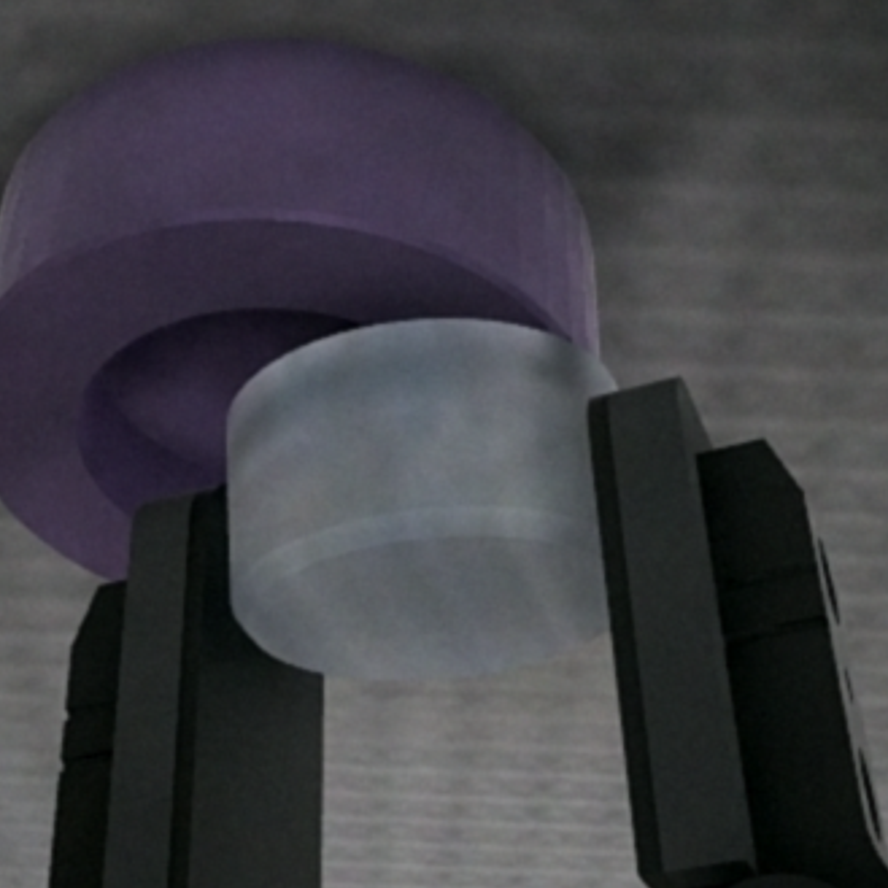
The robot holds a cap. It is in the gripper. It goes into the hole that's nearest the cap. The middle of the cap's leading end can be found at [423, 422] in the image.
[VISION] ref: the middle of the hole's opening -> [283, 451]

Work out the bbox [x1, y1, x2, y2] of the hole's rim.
[77, 308, 488, 568]
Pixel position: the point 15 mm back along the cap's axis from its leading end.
[438, 595]
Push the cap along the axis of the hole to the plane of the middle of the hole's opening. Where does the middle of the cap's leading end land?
[424, 390]
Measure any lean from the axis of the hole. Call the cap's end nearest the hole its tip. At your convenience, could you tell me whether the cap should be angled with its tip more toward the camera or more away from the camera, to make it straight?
Away
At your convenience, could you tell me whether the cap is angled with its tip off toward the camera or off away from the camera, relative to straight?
Toward
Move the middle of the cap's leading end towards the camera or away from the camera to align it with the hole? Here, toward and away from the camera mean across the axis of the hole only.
away
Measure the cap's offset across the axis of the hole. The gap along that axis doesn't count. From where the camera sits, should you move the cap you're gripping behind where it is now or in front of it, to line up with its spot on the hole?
Behind
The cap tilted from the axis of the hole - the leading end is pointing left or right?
left
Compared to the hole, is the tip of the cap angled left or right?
Left.
